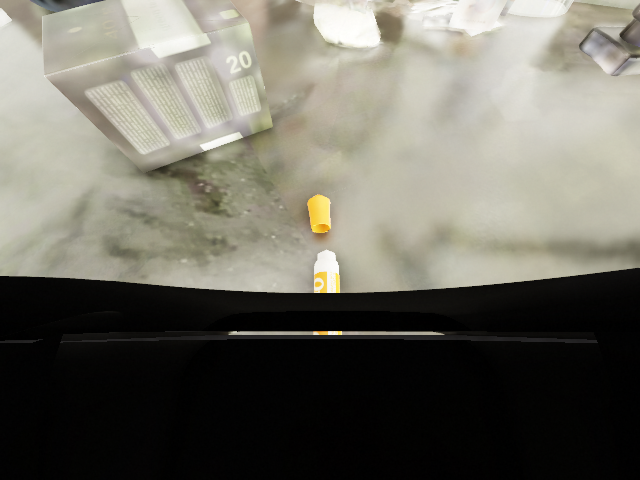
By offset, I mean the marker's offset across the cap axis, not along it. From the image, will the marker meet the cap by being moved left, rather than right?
Yes
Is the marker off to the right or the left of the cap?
It's off to the right.
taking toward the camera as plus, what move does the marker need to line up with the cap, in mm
-2.9 mm
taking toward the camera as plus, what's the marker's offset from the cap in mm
+2.9 mm
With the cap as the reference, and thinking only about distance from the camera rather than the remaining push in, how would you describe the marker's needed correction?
Further from the camera
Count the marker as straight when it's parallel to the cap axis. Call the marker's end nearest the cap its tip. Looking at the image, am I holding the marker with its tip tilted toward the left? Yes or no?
No
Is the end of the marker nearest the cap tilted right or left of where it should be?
right
